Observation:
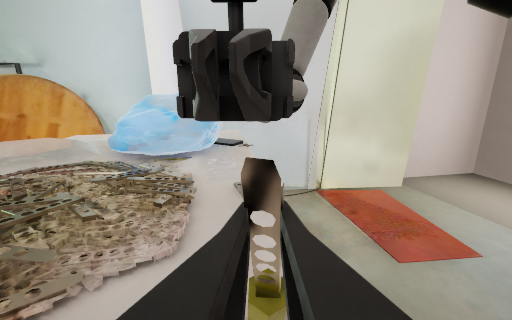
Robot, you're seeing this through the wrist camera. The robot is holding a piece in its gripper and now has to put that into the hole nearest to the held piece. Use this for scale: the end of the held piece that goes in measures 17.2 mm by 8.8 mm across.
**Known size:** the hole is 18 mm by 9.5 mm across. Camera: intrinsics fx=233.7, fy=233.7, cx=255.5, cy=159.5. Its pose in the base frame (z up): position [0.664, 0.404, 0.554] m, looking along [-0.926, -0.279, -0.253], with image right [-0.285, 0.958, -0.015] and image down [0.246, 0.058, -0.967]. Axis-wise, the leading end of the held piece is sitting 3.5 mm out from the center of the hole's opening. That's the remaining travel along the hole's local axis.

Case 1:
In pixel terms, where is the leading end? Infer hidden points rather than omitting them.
[268, 285]

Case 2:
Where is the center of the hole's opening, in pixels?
[268, 290]

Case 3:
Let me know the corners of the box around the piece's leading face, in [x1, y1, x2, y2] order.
[255, 277, 280, 293]

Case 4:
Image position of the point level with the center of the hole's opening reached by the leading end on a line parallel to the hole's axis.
[268, 287]

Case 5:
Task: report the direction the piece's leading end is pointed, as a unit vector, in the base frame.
[-0.40, -0.08, -0.91]

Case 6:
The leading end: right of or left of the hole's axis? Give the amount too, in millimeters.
left, 0.4 mm

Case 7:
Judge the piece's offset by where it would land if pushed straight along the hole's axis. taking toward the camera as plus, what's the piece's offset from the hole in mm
-1.8 mm

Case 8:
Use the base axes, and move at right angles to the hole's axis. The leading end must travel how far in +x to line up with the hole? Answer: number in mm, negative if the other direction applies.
+1.6

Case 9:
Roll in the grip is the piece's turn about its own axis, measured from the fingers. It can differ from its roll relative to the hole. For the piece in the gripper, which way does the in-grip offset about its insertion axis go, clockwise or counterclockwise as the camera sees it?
clockwise

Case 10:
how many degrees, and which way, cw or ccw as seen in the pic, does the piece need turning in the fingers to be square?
12° ccw

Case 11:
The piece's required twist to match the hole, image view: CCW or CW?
CCW

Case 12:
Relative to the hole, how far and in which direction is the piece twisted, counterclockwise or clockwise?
It's twisted 12° clockwise.

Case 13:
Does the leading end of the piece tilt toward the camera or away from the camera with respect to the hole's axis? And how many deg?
0°

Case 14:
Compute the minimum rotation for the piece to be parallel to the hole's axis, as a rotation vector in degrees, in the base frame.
[-4, 0, 2]

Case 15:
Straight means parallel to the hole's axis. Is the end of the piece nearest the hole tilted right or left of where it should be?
right

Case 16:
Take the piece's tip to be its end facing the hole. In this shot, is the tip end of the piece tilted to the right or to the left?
It's tilted to the right.
